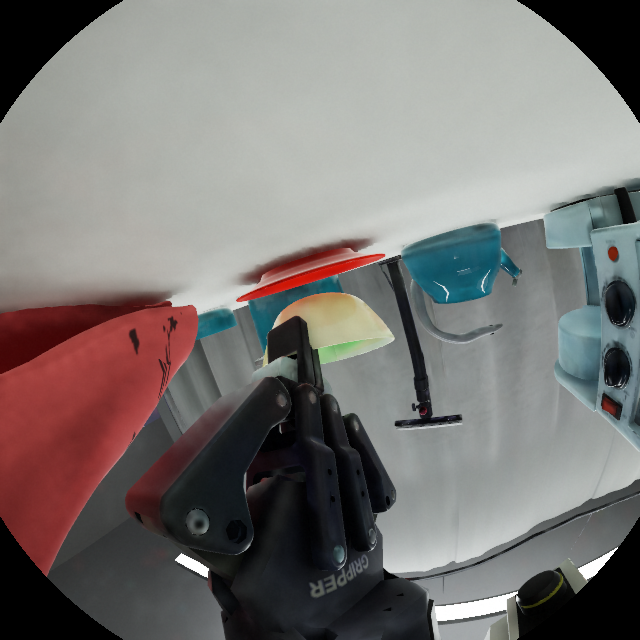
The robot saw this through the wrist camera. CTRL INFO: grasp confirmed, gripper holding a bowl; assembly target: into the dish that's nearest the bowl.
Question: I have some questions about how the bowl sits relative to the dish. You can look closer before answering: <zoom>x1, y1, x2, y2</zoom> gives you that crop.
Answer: <zoom>190, 200, 400, 410</zoom>
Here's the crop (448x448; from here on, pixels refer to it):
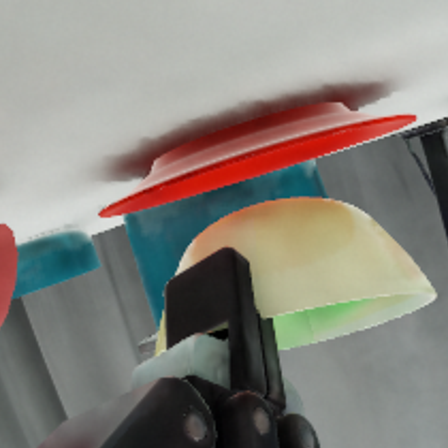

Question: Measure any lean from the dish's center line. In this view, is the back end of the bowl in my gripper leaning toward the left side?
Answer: Yes

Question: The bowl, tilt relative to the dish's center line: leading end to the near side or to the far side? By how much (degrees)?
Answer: Far side, 22°

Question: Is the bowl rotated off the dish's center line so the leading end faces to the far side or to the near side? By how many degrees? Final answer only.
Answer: Far side, 22°
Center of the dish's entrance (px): (254, 168)
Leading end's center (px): (271, 217)
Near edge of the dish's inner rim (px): (251, 159)
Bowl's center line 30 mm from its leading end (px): (292, 313)
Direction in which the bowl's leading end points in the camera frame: [-0.21, -0.94, 0.26]
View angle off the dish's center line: 87°
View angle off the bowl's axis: 71°
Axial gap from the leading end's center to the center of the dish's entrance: 15.8 mm
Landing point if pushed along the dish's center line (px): (255, 168)
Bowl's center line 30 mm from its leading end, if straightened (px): (300, 310)
